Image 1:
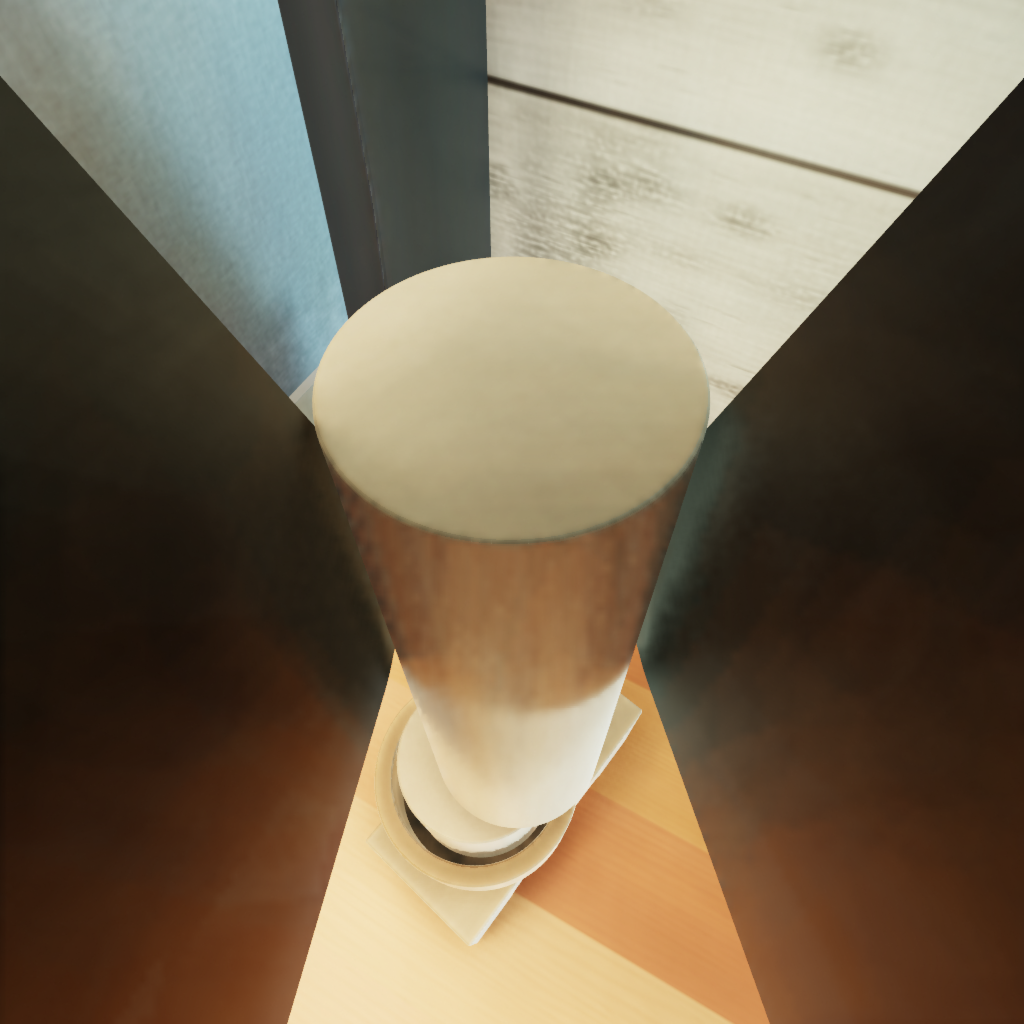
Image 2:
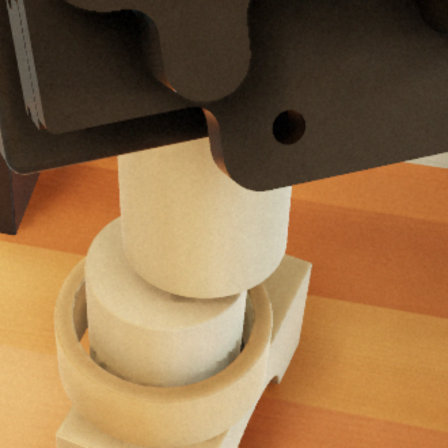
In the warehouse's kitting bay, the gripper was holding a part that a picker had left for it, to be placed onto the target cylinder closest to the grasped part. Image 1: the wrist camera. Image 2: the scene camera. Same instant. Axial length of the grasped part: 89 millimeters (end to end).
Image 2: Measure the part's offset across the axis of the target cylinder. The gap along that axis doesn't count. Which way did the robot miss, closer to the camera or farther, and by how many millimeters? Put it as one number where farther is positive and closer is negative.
+4.0 mm
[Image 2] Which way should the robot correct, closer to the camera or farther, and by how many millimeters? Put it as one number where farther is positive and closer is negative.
-4.0 mm
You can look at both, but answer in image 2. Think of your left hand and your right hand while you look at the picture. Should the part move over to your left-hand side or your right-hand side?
It should move over to the left-hand side.
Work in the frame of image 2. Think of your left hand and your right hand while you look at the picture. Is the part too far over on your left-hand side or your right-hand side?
It's too far over on the right-hand side.
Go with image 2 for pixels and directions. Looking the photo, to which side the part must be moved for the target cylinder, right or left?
Left
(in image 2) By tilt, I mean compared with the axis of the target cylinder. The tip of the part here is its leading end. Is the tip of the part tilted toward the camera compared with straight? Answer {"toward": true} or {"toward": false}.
{"toward": true}
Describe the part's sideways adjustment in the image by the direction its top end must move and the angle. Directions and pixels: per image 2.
Right, 1.5°
